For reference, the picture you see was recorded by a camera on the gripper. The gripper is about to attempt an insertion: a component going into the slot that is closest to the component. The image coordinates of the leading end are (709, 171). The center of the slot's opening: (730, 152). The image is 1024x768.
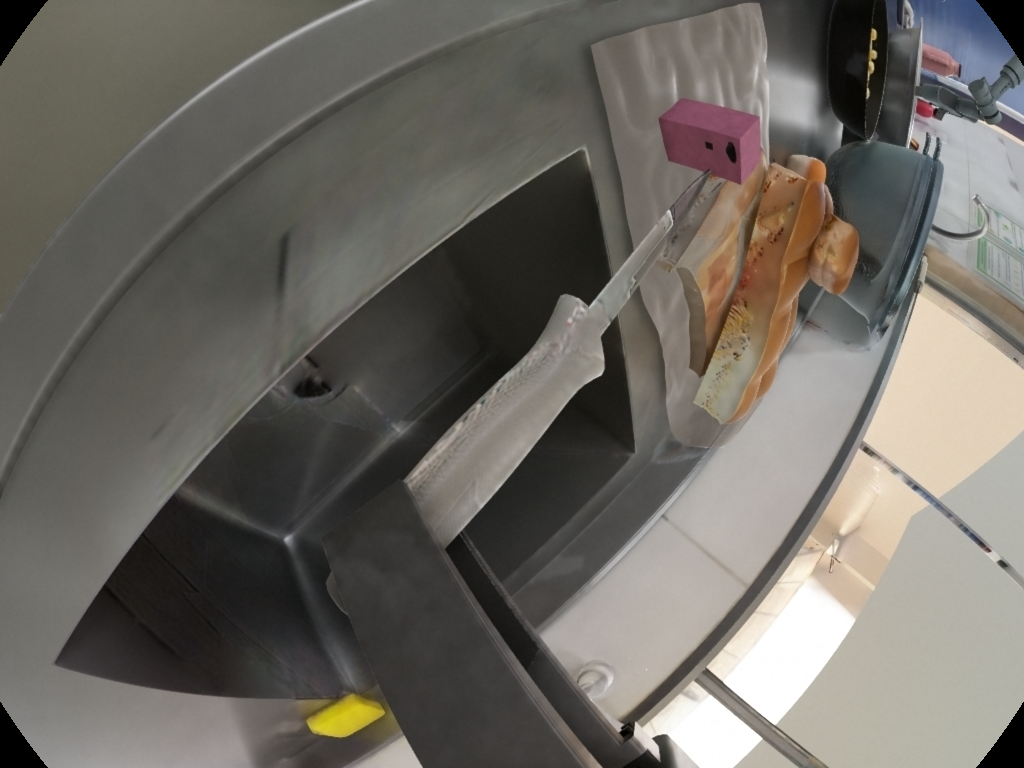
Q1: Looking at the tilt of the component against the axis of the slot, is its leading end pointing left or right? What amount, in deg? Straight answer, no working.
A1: left, 1°
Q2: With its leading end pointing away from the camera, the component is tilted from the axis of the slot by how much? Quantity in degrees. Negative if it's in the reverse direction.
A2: 15
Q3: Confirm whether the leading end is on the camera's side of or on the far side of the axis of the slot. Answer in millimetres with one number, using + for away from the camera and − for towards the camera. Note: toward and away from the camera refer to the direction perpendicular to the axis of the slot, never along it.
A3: -4.4
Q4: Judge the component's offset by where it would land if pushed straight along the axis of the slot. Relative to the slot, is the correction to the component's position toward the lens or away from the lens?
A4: Away from the lens
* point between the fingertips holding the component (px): (398, 534)
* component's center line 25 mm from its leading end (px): (695, 189)
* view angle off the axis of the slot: 42°
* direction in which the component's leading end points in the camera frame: [0.62, -0.71, 0.32]
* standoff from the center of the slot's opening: 30.0 mm
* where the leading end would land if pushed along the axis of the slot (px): (731, 146)
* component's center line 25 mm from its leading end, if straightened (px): (688, 194)
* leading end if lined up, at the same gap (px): (709, 176)
